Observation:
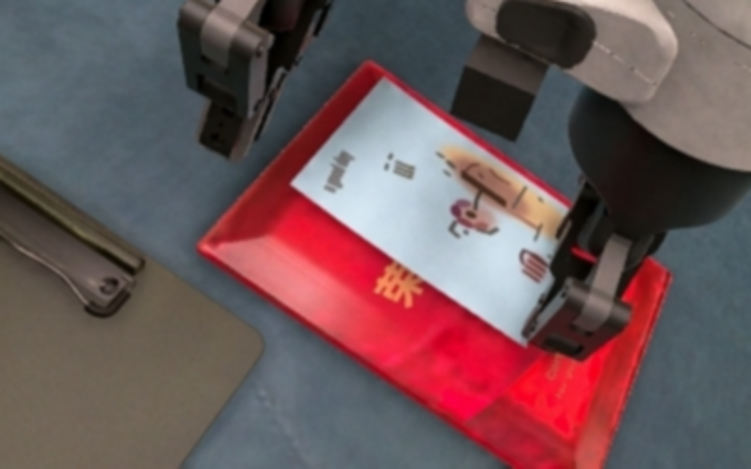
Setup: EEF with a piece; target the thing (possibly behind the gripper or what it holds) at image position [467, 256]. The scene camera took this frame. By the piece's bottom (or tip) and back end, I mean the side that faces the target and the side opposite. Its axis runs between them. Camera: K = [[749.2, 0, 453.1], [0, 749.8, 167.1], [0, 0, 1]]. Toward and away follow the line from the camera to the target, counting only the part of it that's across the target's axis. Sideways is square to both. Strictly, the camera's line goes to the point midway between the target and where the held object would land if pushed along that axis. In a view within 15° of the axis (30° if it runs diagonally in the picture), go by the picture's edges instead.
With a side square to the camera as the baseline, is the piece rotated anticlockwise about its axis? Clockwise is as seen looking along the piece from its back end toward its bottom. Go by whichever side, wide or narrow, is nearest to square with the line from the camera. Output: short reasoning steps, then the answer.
Across its bottom, its midline runs from [393, 167] to [556, 279]
Square to the camera, that would run from [400, 159] to [551, 289]
So it's rolled about 8° anticlockwise
=> yes
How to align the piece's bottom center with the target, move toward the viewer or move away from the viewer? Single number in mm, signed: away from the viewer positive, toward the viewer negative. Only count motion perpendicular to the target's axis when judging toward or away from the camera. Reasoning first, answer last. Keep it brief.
Bottom at [475, 223], target at [467, 256]
Gap along the axis ≈ 8.7 mm
Pushed straight on, it lands at [468, 231]
Its miss has a component of 19.7 px away from the viewer
Scale that way ≈ 1.52 px/mm
Offset = 19.7 / 1.52 = 13.0 mm
=> -13.0
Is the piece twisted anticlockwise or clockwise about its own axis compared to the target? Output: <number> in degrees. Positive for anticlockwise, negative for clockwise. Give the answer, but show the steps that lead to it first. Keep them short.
Across its bottom, its midline runs from [393, 167] to [556, 279]
Matched to the target, that would run from [393, 167] to [556, 280]
So it's rolled about 0°
=> 0
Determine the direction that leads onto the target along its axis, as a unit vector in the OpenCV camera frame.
[-0.37, 0.51, 0.78]
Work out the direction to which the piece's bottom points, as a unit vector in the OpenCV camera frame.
[-0.35, 0.50, 0.79]
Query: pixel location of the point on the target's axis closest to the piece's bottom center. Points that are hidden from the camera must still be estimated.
[474, 249]
